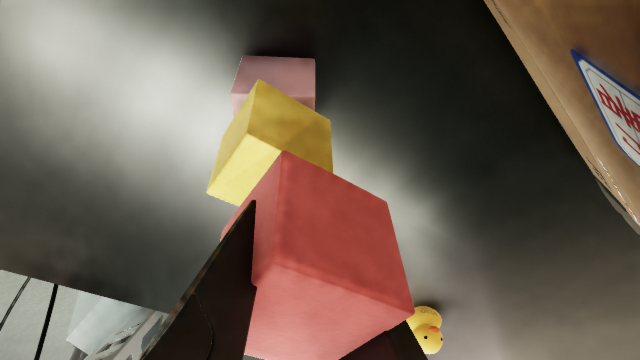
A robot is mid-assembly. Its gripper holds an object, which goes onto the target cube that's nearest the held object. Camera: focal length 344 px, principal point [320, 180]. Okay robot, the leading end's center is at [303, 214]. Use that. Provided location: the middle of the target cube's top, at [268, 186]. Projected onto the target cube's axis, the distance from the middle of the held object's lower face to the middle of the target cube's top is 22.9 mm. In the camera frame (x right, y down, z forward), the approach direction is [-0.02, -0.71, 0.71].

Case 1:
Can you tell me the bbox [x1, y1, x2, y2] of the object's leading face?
[222, 145, 388, 265]
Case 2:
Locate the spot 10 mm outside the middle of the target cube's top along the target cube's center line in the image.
[265, 206]
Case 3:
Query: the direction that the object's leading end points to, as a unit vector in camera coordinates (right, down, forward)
[-0.03, -0.65, 0.76]
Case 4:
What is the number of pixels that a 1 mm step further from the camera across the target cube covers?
1.9
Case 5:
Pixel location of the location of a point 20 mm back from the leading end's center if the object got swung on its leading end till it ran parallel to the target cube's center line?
[301, 275]
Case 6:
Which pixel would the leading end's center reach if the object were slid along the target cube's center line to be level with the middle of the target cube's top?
[304, 162]
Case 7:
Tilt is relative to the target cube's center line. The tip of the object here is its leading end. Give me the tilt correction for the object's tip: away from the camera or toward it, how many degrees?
Toward the camera, 5°
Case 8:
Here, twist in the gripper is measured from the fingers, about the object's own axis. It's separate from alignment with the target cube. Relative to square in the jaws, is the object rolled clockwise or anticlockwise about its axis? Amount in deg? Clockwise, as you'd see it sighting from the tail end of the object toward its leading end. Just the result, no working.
0°
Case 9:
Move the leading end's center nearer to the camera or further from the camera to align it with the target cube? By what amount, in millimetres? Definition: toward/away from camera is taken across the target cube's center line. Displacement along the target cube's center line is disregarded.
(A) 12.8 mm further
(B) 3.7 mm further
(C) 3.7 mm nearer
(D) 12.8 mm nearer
A
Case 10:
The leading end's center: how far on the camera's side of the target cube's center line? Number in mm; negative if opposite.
12.8
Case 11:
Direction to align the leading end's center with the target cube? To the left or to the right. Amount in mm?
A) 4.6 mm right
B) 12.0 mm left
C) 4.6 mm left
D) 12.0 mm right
B
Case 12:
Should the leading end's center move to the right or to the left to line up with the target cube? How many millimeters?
12.0 mm left
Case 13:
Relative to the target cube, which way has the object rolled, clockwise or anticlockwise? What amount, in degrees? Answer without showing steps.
1° anticlockwise
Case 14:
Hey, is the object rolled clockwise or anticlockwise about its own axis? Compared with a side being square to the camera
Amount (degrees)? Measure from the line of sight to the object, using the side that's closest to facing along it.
32° clockwise
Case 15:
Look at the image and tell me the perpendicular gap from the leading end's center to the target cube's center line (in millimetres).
17.6
